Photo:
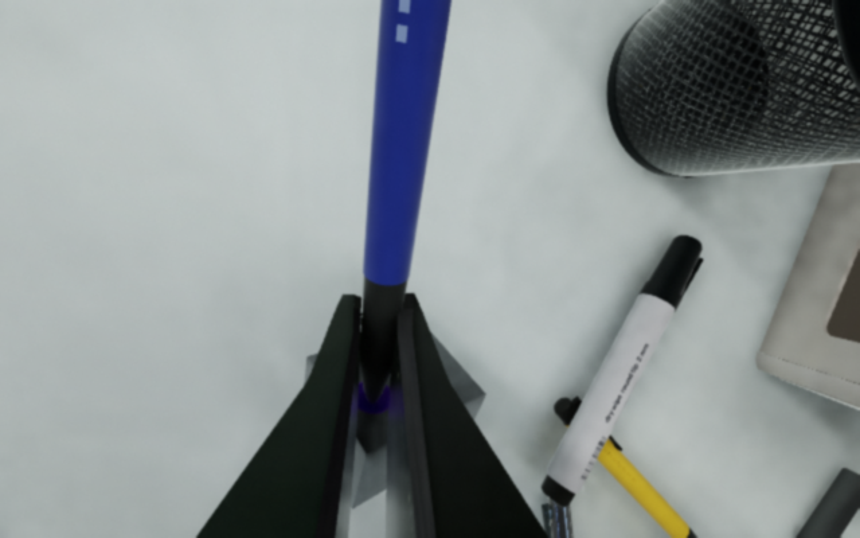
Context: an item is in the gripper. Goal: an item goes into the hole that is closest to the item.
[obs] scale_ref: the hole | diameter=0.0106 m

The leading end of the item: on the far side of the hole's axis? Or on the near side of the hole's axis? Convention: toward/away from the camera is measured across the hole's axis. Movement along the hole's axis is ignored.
near side
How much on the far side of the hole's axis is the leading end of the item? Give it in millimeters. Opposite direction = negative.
-2
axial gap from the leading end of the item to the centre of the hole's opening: 1 mm
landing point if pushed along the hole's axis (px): (372, 401)
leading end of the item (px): (372, 399)
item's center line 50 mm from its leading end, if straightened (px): (408, 248)
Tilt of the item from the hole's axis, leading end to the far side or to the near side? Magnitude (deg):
0°
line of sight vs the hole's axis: 38°
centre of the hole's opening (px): (372, 396)
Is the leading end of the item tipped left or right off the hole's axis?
right
